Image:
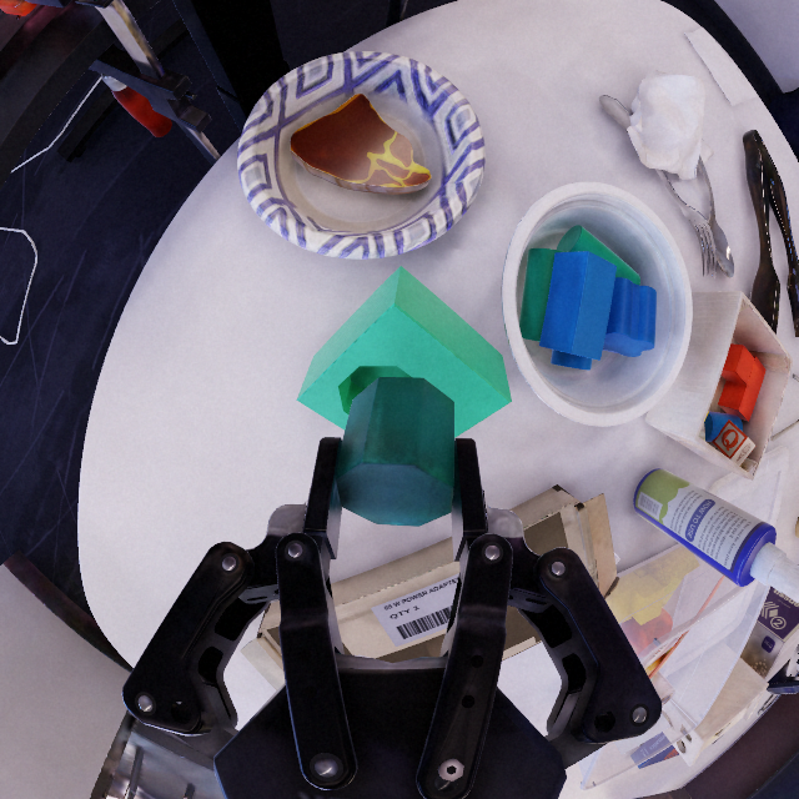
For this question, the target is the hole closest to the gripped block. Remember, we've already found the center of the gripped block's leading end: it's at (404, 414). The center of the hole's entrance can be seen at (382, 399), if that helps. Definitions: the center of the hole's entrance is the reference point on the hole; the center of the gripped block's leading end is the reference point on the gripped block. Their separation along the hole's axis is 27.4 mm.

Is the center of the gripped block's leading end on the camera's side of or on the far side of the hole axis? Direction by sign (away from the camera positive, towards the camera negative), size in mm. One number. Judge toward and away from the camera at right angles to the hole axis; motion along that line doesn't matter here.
-19.6
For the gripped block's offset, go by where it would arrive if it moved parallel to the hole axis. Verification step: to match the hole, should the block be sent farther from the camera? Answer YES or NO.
YES
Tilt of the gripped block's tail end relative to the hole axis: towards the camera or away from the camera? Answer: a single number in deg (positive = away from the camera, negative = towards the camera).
+1
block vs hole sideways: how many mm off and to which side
10.2 mm, right
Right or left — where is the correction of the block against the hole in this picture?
Left
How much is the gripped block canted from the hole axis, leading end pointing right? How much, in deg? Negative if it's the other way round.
+1
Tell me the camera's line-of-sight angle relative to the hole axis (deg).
44
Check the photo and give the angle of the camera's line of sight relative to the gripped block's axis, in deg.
46
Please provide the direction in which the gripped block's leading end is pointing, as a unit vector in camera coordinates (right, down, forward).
[0.10, -0.69, 0.72]
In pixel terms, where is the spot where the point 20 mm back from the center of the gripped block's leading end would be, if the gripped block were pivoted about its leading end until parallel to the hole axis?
(400, 453)
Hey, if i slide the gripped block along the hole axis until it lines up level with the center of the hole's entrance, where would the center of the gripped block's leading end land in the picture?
(408, 370)
